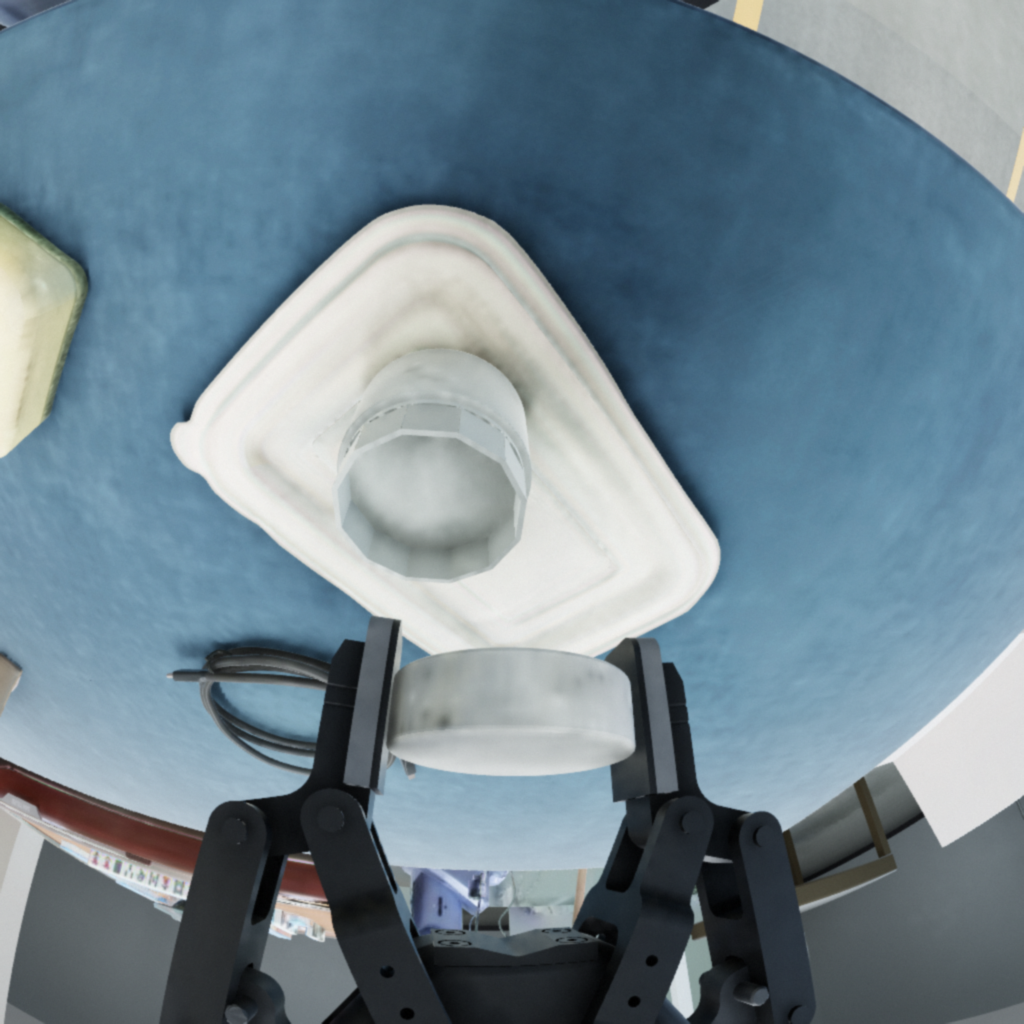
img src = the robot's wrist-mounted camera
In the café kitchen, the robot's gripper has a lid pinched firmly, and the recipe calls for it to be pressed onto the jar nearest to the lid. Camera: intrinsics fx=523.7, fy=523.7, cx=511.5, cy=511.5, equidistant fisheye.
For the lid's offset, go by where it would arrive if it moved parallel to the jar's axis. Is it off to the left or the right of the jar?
right

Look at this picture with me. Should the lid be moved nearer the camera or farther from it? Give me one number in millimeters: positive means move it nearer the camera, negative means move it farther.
+24 mm

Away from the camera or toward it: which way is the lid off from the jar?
away

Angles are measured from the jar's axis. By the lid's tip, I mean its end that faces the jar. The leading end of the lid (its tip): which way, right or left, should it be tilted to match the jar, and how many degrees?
Left, 2°

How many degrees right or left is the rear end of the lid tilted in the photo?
2° left.

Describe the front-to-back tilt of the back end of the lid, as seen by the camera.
Leaning away from the camera

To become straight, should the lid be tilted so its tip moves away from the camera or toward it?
It should be tilted so its tip moves away from the camera.
